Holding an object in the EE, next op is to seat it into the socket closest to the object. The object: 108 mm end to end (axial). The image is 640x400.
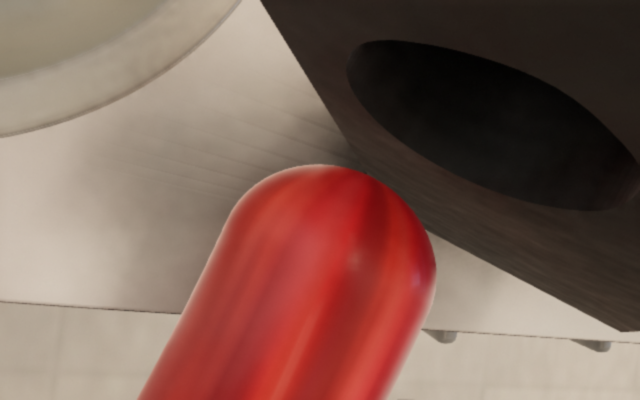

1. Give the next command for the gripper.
Tilt the object's tail end 5° right and 12° toward the camera, pivoting on its leading end. Shift the object 5.0 mm right and 9.3 mm toward the camera. Then guide it straight in.
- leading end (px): [386, 185]
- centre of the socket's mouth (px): [471, 135]
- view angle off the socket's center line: 68°
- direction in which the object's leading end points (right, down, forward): [0.56, -0.82, -0.12]
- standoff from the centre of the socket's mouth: 6.4 mm
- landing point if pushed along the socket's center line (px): [413, 139]
